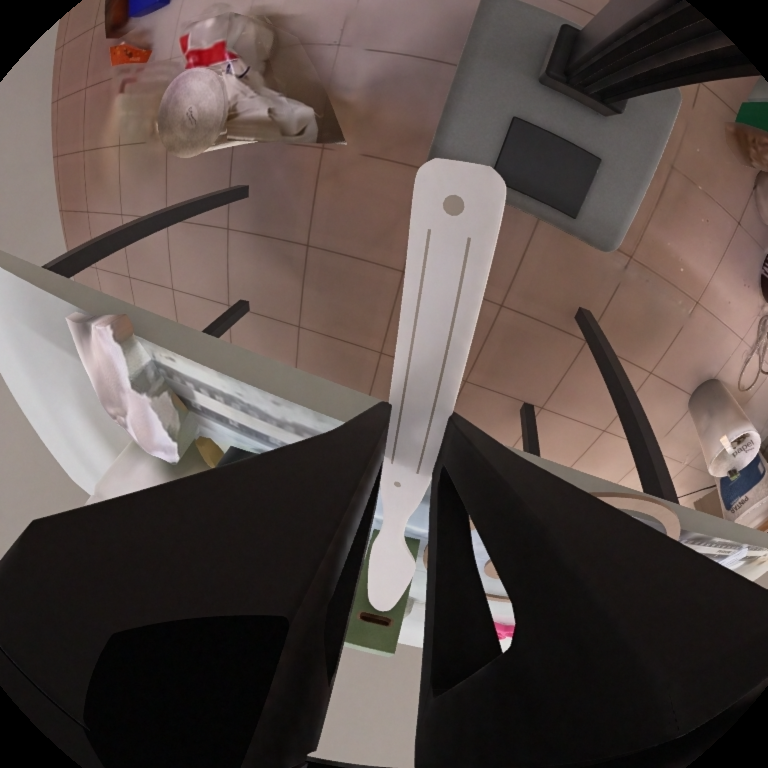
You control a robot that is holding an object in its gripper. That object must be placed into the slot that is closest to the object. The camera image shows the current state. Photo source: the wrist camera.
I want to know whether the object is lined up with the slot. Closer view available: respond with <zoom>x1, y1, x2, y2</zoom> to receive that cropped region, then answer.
<zoom>330, 560, 430, 660</zoom>
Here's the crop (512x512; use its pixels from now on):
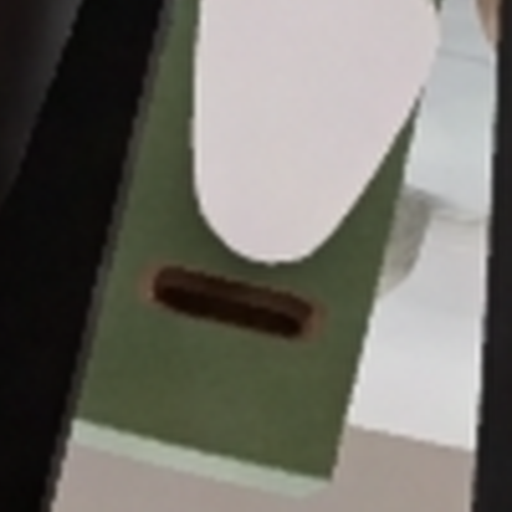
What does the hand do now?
Swing the object's back end 7° down in the image, pivoting on its leading end. Twist it 12° counterclockwise, as seen from its back end. Shift the object 4 mm down in the image. Then slide it straight in.
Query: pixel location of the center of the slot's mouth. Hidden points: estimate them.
(232, 302)
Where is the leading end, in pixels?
(247, 251)
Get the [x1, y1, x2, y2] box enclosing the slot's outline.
[150, 267, 313, 336]
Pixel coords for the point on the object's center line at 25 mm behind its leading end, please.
(270, 175)
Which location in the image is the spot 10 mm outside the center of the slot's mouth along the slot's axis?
(238, 287)
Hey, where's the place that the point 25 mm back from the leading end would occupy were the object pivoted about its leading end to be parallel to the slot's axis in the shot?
(268, 202)
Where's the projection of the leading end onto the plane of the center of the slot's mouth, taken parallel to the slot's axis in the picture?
(240, 268)
